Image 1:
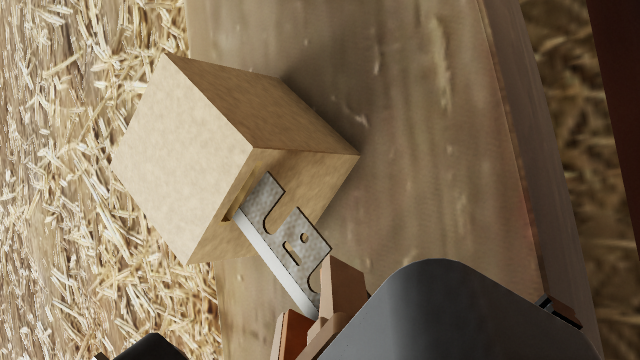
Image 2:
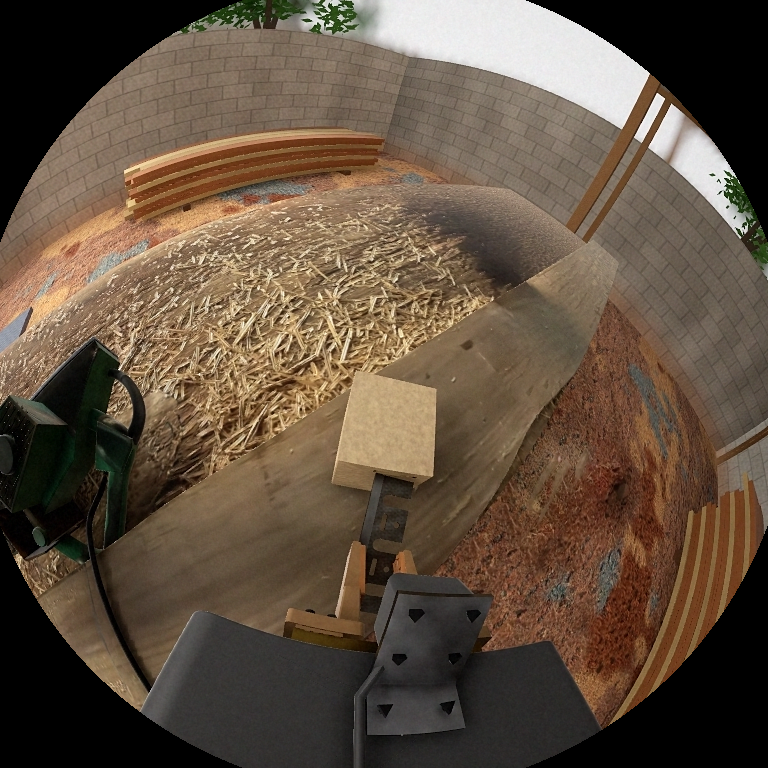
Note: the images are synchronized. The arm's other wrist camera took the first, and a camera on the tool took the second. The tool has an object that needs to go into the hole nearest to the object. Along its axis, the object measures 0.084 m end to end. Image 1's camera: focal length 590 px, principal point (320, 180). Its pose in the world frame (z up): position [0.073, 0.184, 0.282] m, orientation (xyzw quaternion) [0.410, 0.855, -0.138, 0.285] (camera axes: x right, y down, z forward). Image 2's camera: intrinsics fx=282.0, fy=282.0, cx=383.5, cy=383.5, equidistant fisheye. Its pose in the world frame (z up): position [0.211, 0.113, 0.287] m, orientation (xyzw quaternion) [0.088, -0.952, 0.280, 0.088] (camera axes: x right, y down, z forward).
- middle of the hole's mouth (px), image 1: (241, 194)
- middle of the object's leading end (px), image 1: (250, 194)
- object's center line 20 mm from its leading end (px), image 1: (281, 234)
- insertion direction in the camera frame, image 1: [-0.62, -0.63, 0.47]
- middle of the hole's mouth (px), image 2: (395, 474)
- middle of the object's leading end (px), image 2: (394, 477)
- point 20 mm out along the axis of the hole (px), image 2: (391, 506)
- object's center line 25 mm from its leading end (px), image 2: (386, 517)
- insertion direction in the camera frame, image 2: [0.12, -0.83, 0.55]
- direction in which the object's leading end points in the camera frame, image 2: [0.21, -0.82, 0.53]
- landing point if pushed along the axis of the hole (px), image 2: (394, 476)
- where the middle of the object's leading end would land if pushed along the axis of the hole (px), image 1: (248, 192)

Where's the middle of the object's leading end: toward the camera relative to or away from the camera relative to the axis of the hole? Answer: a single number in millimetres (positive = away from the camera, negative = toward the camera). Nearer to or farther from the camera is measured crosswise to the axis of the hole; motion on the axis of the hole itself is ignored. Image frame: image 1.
2.5

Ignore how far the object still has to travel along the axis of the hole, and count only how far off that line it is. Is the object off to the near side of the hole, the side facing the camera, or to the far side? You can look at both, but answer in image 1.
far

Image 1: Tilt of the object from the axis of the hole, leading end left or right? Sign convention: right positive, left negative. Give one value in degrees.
3

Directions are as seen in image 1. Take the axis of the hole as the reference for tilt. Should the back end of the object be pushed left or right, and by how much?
Right, 3°

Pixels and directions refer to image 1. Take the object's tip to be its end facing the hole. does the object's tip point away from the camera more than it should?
no

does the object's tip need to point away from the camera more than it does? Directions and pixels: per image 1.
yes

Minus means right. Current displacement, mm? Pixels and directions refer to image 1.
-2.4 mm

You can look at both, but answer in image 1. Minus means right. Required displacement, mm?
2.4 mm

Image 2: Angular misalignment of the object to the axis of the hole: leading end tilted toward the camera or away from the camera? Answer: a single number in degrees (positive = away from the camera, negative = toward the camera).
-1
